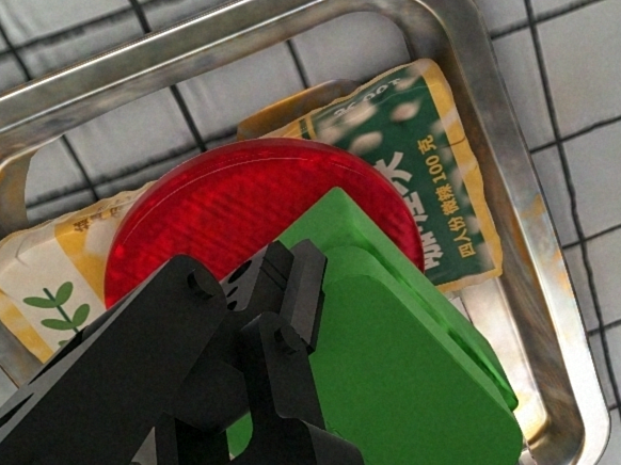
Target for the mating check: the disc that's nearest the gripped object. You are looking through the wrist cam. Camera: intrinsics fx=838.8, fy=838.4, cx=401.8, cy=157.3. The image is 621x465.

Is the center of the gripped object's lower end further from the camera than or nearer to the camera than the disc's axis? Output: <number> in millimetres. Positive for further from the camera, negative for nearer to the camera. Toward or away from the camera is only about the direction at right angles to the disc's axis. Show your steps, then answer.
Leading end at [329, 342], disc at [269, 293]
Gap along the axis ≈ 35.3 mm
Pushed straight on, it lands at [314, 268]
Its miss has a component of 16.2 px nearer to the camera
Scale that way ≈ 2.66 px/mm
Offset = 16.2 / 2.66 = 6.1 mm
=> -6.1
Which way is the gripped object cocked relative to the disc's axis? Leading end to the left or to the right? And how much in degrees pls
1° right
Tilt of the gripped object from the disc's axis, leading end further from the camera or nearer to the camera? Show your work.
If it were straight, the gripped object would be seen about 40° from end-on
It's seen about 25° from end-on
Its rear end leans 40 - 25 = 15° nearer to the camera, so its leading end points further from the camera
=> Further
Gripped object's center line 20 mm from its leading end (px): [336, 376]
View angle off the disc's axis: 36°
